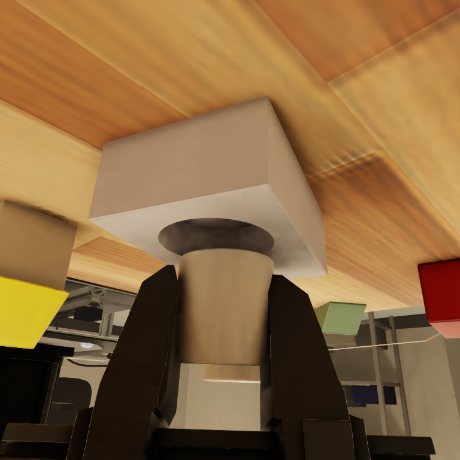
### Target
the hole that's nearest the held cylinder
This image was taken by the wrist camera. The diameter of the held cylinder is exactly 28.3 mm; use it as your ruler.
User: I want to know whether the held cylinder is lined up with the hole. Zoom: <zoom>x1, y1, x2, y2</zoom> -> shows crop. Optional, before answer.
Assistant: <zoom>100, 150, 350, 400</zoom>
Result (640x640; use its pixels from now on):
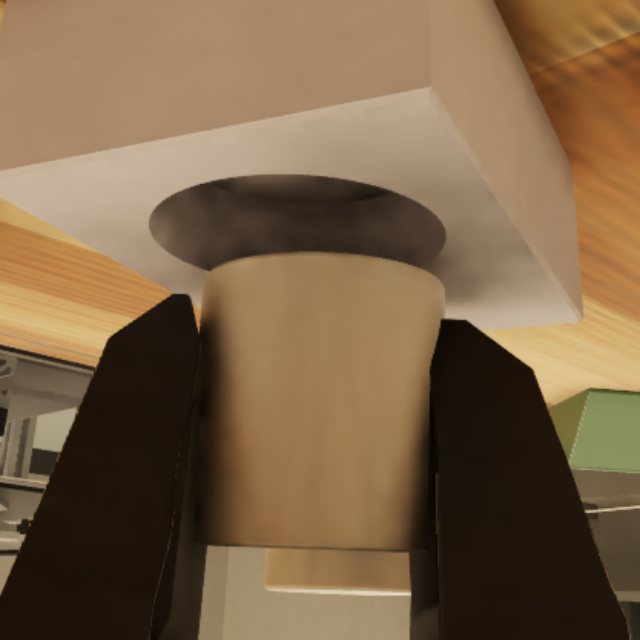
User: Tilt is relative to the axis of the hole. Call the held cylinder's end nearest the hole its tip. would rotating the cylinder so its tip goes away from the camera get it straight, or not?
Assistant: yes
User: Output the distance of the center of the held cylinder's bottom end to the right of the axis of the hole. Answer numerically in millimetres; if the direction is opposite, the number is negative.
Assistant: 3.2
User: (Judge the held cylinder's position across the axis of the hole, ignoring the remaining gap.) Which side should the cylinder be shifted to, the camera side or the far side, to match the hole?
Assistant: The camera side, 9.1 mm.
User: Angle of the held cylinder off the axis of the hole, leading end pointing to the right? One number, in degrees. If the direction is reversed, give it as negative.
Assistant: 0
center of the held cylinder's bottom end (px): (324, 285)
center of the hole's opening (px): (297, 238)
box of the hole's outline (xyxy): [149, 174, 445, 286]
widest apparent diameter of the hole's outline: 296 px
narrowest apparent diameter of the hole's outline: 111 px
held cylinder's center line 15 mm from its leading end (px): (319, 413)
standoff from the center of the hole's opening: 2.2 mm
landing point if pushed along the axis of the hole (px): (324, 267)
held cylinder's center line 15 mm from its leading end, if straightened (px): (319, 412)
